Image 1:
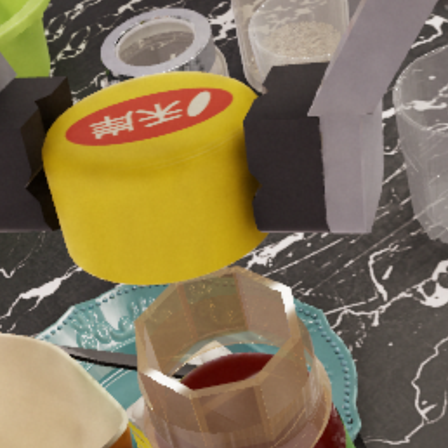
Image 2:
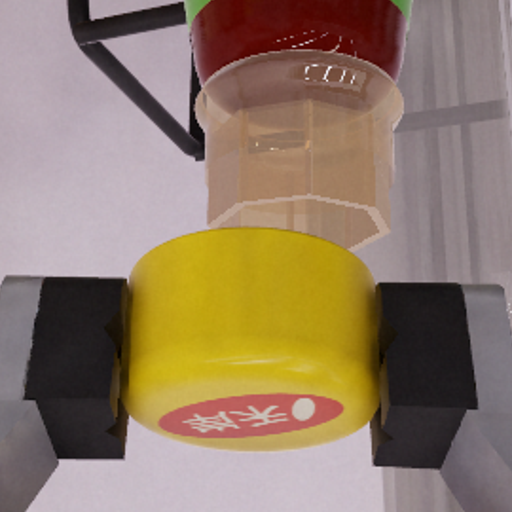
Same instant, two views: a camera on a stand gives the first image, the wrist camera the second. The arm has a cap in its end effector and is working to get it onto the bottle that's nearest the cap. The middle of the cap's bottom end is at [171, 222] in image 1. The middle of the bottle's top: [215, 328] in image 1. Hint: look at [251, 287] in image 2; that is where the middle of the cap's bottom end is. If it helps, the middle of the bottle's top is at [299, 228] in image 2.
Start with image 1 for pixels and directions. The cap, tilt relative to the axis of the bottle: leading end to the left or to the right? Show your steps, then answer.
Leading end at [171, 222]
10 mm back along its center line: [158, 161]
If it were straight, that would be at [155, 169]
The difference has a component of 5.0 px to the right
At about 7.24 px/mm, that's 5.0 / 7.24 = 0.7 mm
Its rear end leans asin(0.7 / 10) = 4° that way, so its leading end points to the left
So: Left
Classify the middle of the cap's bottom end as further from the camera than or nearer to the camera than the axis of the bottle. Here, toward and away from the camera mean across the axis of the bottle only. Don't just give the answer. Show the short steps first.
Image 1: leading end at [171, 222], bottle at [215, 328]
Image 2: leading end at [251, 287], bottle at [299, 228]
Let g be the gap along the axis, d the offset away from image 1's camera, and s the offset to the right in image 1
s ≈ -1.9 mm
In image 1 it looks 16.6 mm out along the axis: 0.67 g + 0.74 d + 0.01 s = 16.6
In image 2 it looks 7.5 mm out along the axis: 0.94 g - 0.32 d - 0.13 s = 7.5
Solving: g = 11.7 mm, d = 11.8 mm
So: Further
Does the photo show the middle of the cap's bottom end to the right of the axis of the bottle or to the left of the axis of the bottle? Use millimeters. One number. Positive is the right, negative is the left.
-1.9
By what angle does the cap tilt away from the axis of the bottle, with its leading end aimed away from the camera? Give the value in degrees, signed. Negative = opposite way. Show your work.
If it were straight, the cap would be seen about 49° from end-on
It's seen about 59° from end-on
Its rear end leans 59 - 49 = 10° further from the camera, so its leading end points nearer to the camera
So: -10
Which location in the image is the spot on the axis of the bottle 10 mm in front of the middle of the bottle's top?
[202, 282]
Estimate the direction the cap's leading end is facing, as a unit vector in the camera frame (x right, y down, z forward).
[0.19, 0.75, 0.64]
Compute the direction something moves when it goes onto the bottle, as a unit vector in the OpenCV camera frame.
[0.23, 0.61, 0.76]
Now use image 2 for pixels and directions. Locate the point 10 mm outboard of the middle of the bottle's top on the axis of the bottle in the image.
[299, 297]
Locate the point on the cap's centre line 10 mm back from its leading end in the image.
[249, 361]
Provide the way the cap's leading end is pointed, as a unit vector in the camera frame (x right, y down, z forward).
[0.04, -0.84, 0.54]
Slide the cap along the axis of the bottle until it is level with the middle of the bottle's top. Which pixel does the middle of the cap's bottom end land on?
[252, 201]
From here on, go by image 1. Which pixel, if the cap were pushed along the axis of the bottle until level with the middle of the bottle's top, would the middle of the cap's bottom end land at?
[187, 278]
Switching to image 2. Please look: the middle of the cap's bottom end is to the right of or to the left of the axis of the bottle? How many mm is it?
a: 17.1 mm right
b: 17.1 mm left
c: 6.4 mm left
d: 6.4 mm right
c
